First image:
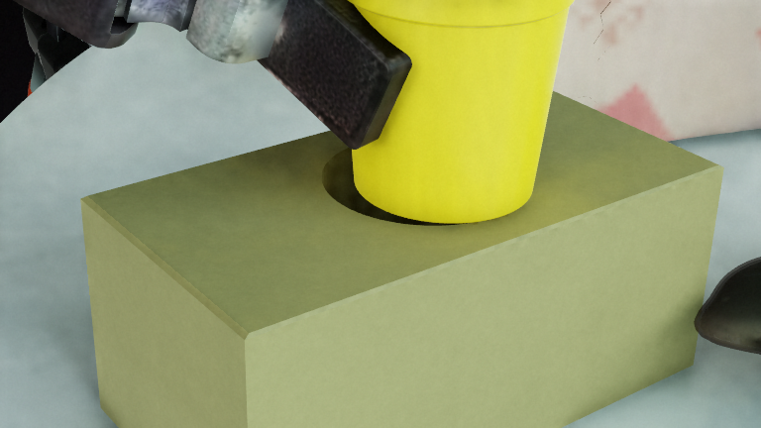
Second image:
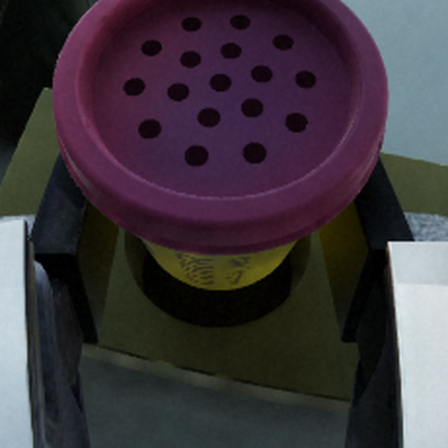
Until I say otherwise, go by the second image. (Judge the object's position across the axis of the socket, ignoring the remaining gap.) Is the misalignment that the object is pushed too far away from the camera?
Yes

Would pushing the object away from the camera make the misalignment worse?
Yes
